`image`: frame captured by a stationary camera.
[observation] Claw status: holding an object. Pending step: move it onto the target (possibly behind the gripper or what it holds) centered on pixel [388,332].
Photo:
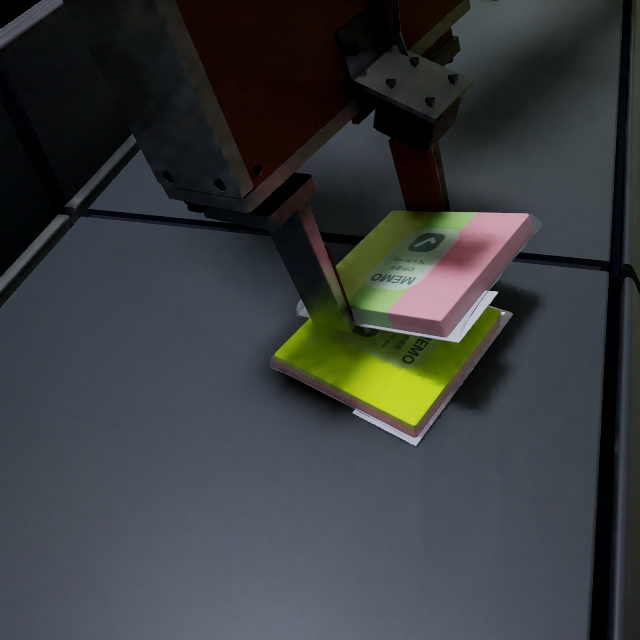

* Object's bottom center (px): [418, 276]
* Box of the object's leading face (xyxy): [297, 225, 548, 346]
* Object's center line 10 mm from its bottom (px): [412, 258]
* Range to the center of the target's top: 32.3 cm
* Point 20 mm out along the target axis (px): [385, 301]
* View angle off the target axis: 44 degrees
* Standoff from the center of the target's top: 21 mm
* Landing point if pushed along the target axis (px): [419, 309]

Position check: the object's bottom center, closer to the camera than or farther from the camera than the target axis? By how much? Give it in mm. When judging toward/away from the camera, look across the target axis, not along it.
Farther, 15 mm

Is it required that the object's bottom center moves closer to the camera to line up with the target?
Yes

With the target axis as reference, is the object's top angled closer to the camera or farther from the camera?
Farther

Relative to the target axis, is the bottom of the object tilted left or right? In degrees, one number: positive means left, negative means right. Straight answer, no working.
-14

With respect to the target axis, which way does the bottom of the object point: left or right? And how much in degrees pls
Right, 14 degrees

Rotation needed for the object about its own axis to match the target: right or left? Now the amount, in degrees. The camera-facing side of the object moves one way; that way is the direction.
0 degrees
